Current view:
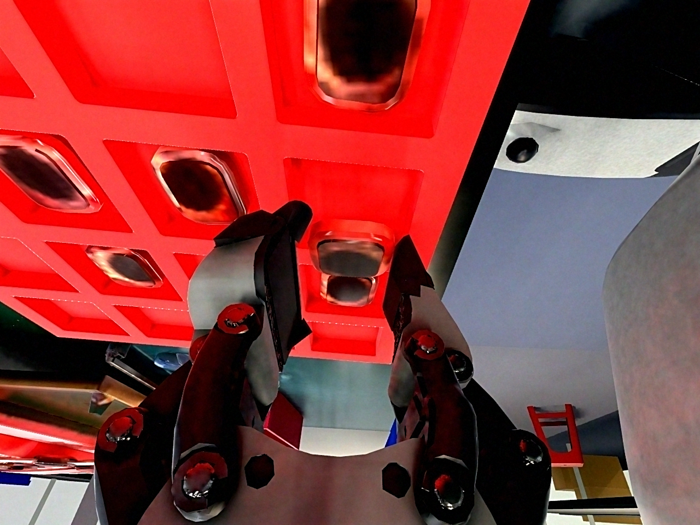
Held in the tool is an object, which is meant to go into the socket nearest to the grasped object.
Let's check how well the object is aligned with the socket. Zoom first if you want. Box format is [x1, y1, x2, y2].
[200, 80, 470, 350]
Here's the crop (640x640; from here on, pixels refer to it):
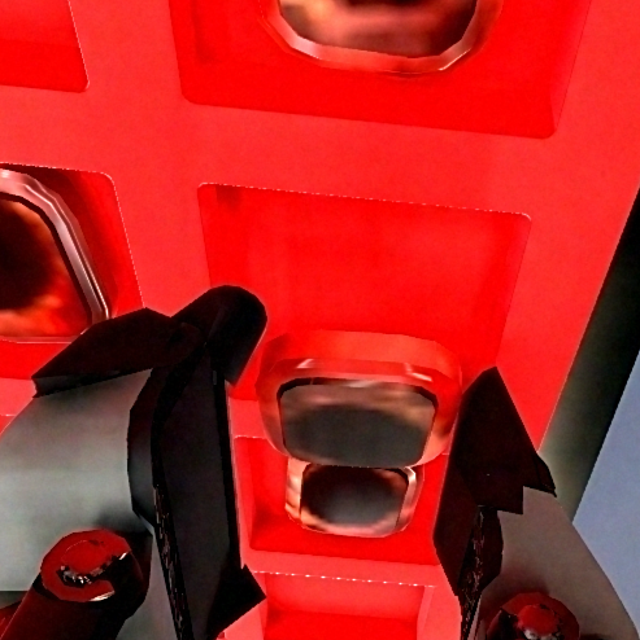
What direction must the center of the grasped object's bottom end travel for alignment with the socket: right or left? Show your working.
Leading end at (358, 381), socket at (358, 320)
Gap along the axis ≈ 11.5 mm
Pushed straight in, it lands at (362, 333)
Its miss has a component of 4.3 px right
Scale that way ≈ 5.57 px/mm
Offset = 4.3 / 5.57 = 0.8 mm
So: left
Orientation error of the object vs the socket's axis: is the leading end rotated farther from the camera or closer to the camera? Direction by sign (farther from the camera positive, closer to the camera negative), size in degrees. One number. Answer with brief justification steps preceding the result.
If it were straight, the object would be seen about 49° from end-on
It's seen about 62° from end-on
Its back end leans 62 - 49 = 13° farther from the camera, so its leading end points closer to the camera
So: -13
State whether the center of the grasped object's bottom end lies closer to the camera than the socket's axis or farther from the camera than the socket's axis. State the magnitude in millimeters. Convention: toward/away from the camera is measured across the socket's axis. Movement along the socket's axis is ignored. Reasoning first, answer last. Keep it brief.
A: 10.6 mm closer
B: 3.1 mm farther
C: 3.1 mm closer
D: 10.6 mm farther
Leading end at (358, 381), socket at (358, 320)
Gap along the axis ≈ 11.5 mm
Pushed straight in, it lands at (362, 333)
Its miss has a component of 12.3 px farther from the camera
Scale that way ≈ 3.94 px/mm
Offset = 12.3 / 3.94 = 3.1 mm
So: B
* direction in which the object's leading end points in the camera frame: [0.06, -0.91, 0.41]
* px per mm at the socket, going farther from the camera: 4.0
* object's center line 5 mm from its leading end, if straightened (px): (357, 403)
